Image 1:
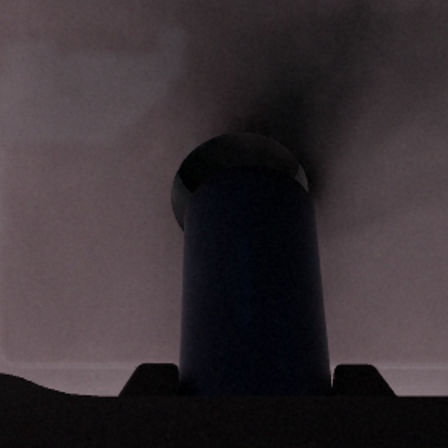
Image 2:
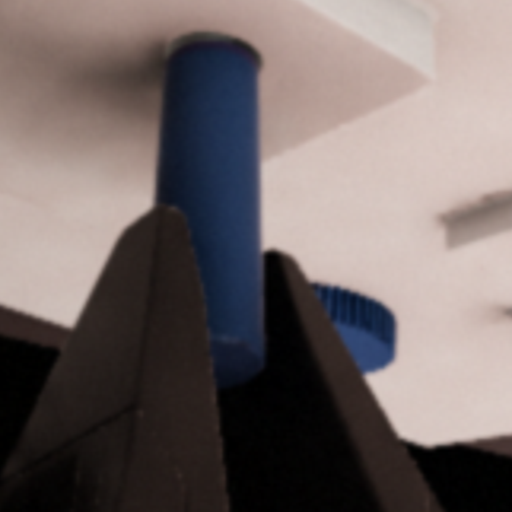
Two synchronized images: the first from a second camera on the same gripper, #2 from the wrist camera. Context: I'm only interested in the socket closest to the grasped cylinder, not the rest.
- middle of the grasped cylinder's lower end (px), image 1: (250, 218)
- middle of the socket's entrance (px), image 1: (240, 196)
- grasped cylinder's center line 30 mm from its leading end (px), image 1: (255, 381)
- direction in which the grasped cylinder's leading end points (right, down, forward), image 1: [-0.04, -0.49, 0.87]
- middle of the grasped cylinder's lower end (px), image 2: (211, 69)
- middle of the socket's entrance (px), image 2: (213, 60)
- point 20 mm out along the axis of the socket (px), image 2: (197, 167)
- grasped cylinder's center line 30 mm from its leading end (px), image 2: (207, 231)
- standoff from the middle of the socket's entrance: 3.0 mm
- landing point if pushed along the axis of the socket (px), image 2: (213, 54)
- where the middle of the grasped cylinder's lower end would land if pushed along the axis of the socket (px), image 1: (249, 207)
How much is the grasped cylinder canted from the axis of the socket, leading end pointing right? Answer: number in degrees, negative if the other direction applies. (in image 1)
1
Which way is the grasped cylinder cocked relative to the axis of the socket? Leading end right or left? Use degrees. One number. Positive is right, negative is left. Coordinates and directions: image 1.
1
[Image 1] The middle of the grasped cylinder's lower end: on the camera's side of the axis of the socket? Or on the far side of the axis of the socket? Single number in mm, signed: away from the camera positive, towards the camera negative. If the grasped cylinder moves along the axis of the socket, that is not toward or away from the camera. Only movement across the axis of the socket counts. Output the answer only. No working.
1.6
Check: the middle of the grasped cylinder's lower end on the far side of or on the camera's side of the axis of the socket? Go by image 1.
far side
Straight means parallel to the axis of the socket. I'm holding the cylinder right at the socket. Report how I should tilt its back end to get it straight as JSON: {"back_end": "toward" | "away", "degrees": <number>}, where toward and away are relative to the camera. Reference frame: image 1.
{"back_end": "toward", "degrees": 10}
